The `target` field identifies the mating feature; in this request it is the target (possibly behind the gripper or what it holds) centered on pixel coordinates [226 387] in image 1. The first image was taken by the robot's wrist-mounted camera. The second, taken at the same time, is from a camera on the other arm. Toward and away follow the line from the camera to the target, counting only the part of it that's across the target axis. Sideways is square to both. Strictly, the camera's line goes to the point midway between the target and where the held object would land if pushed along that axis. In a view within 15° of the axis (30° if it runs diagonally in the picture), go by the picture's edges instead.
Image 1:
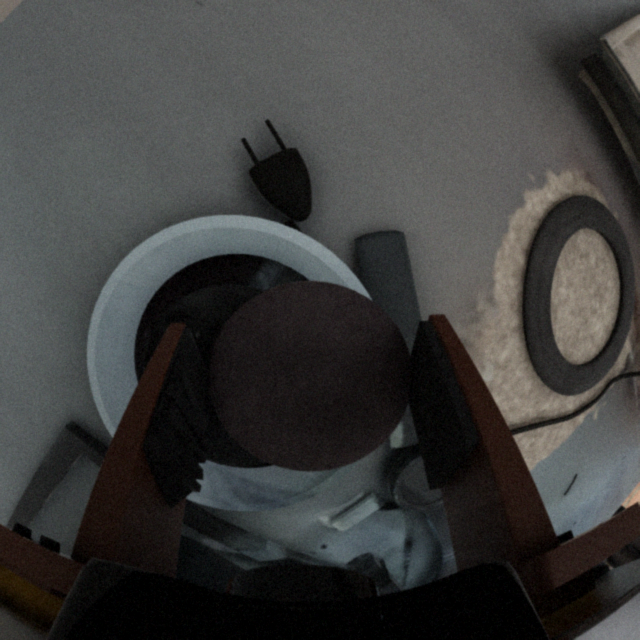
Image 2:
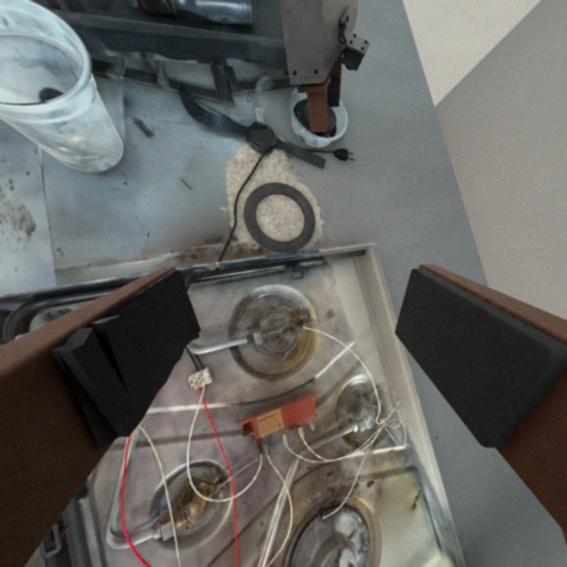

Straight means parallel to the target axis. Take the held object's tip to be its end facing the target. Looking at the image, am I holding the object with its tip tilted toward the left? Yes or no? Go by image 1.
No
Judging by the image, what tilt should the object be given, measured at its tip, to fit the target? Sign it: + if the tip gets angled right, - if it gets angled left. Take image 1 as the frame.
-4°
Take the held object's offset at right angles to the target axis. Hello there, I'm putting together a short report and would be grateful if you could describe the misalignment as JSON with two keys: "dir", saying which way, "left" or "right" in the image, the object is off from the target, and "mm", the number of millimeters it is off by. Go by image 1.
{"dir": "right", "mm": 25.2}
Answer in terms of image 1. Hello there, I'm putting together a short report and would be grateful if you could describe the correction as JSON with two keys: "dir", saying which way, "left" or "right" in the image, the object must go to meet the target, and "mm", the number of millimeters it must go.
{"dir": "left", "mm": 25.2}
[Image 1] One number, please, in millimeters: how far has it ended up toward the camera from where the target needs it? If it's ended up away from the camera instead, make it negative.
+12.5 mm
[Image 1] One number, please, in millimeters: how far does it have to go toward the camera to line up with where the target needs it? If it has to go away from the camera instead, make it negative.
-12.5 mm
